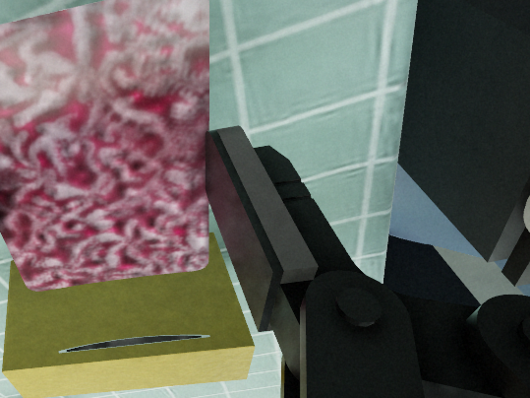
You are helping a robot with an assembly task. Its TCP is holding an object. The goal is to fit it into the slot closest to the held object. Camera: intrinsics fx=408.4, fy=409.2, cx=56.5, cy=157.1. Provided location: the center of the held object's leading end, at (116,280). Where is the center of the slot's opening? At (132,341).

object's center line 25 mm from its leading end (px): (103,228)
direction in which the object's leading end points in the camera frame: [0.22, 0.76, 0.61]
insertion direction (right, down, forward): [0.22, 0.71, 0.67]
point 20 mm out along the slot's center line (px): (127,320)
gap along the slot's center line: 65.0 mm
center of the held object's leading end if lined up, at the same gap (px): (113,259)
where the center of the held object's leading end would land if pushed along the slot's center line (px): (134,359)

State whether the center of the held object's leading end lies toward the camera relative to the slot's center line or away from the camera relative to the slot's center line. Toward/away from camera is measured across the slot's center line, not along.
toward

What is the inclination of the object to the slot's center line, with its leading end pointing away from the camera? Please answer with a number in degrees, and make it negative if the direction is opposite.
-4

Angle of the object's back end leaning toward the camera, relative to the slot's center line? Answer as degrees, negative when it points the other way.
-4
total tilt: 4°
